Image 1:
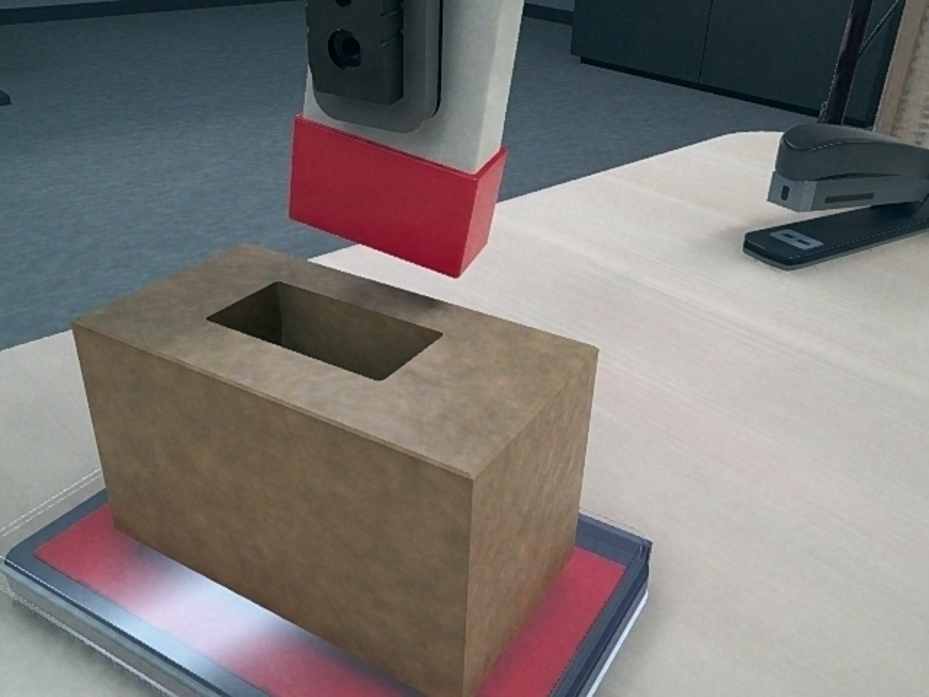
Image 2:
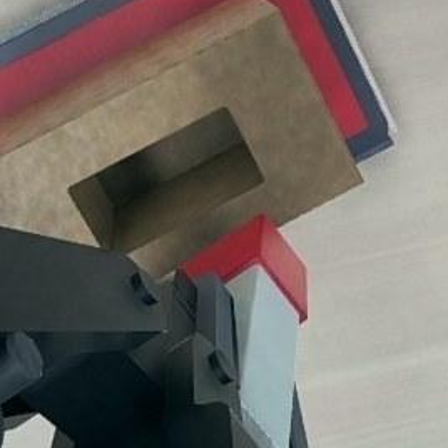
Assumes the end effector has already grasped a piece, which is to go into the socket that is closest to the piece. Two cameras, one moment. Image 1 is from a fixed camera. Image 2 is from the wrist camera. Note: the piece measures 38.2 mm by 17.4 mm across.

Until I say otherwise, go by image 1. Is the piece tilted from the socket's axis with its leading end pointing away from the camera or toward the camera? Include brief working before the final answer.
If it were straight, the piece would be seen about 68° from end-on
It's seen about 60° from end-on
Its back end leans 68 - 60 = 8° toward the camera, so its leading end points away from the camera
So: Away
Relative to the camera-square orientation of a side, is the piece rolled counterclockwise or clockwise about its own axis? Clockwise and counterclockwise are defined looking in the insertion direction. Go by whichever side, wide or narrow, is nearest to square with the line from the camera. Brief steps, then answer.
Across its leading end, its midline runs from (307, 202) to (473, 261)
Square to the camera, that would run from (296, 217) to (479, 244)
So it's rolled about 22° clockwise
So: Clockwise
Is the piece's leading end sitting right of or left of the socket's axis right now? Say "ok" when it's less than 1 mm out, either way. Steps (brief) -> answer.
Leading end at (389, 231), socket at (323, 326)
Gap along the axis ≈ 12.1 mm
Pushed straight in, it lands at (389, 283)
Its miss has a component of 66.7 px right
Scale that way ≈ 4.94 px/mm
Offset = 66.7 / 4.94 = 13.5 mm
So: Right
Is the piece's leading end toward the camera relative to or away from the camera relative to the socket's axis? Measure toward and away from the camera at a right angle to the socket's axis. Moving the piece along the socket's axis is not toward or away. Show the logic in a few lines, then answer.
Image 1: leading end at (389, 231), socket at (323, 326)
Image 2: leading end at (218, 284), socket at (167, 185)
Let g be the gap along the axis, d the offset away from image 1's camera, and s the offset to the right in image 1
s ≈ 13.5 mm
In image 1 it looks 19.1 mm out along the axis: 0.88 g + 0.47 d - 0.02 s = 19.1
In image 2 it looks 9.2 mm across the axis (right is positive): 0.86 d - 0.51 s = 9.2
Solving: g = 12.0 mm, d = 18.7 mm
So: Away
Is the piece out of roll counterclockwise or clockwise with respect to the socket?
Counterclockwise
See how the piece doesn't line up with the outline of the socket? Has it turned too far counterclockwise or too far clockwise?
counterclockwise
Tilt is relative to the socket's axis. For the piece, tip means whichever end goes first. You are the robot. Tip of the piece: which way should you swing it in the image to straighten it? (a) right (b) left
a
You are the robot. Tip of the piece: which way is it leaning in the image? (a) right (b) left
b
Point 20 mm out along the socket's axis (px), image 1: (318, 229)
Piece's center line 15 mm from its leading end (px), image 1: (397, 165)
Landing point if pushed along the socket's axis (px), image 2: (213, 262)
